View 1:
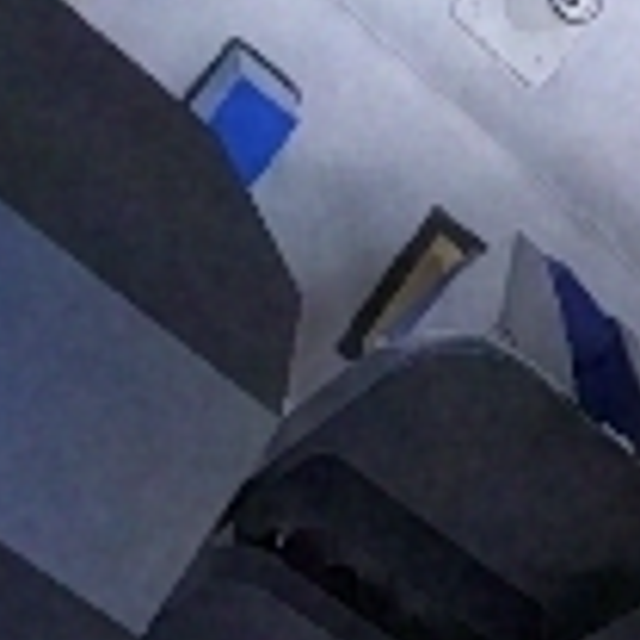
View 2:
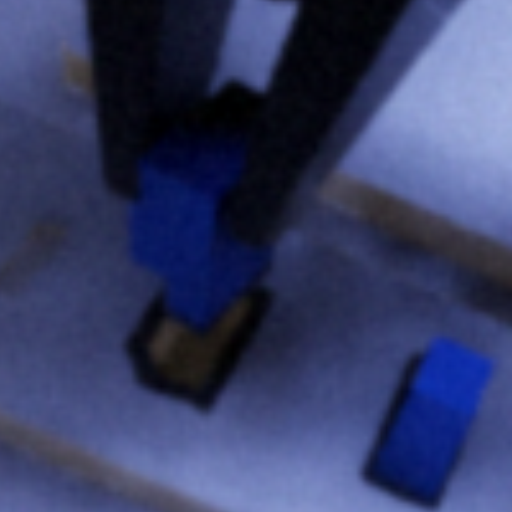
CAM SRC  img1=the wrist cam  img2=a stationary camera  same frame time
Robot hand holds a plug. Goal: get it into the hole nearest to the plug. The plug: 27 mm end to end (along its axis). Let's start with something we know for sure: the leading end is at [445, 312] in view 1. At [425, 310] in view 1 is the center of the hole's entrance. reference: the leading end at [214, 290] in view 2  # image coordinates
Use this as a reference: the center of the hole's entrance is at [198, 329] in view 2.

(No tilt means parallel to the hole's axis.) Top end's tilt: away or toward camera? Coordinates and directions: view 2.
away
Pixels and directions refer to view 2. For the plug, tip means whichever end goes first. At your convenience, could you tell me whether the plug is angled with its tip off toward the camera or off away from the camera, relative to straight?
Toward
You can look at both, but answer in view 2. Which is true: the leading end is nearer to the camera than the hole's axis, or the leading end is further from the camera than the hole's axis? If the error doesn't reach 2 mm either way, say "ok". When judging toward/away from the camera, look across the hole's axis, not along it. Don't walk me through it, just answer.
ok
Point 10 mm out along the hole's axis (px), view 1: [454, 315]
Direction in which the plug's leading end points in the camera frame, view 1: [-0.38, -0.17, 0.91]
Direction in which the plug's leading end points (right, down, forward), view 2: [-0.20, 0.65, 0.73]
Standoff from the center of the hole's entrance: 10 mm
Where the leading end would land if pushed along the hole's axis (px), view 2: [209, 330]
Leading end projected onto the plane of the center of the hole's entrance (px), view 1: [415, 307]
